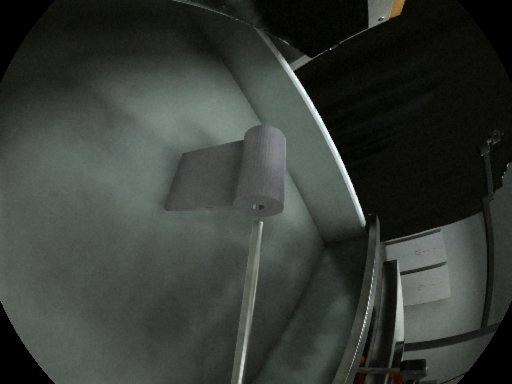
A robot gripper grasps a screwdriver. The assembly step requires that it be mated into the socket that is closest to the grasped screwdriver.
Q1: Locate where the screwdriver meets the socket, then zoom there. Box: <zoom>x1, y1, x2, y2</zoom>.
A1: <zoom>200, 190, 320, 310</zoom>
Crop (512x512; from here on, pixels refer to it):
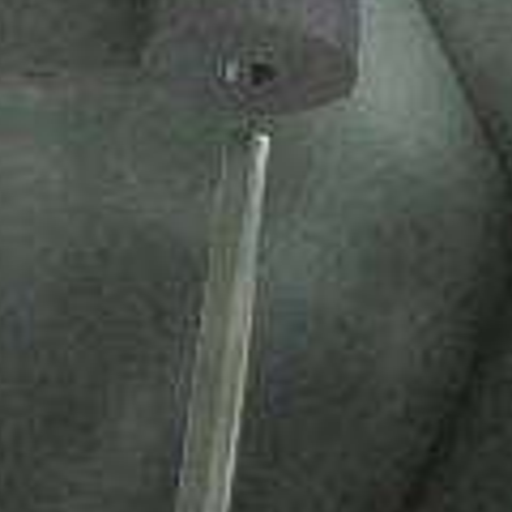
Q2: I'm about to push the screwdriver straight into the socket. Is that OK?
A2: Not yet. Shift the screwdriver 0.8 mm to the left and 1.8 mm away from the viewer. Then slide it straight in.
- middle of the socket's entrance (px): (248, 73)
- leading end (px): (251, 133)
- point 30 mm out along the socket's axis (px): (217, 377)
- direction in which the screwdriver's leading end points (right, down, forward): [0.12, -0.87, 0.48]
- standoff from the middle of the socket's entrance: 7.0 mm
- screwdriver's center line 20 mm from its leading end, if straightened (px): (230, 344)
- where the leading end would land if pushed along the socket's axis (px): (257, 66)
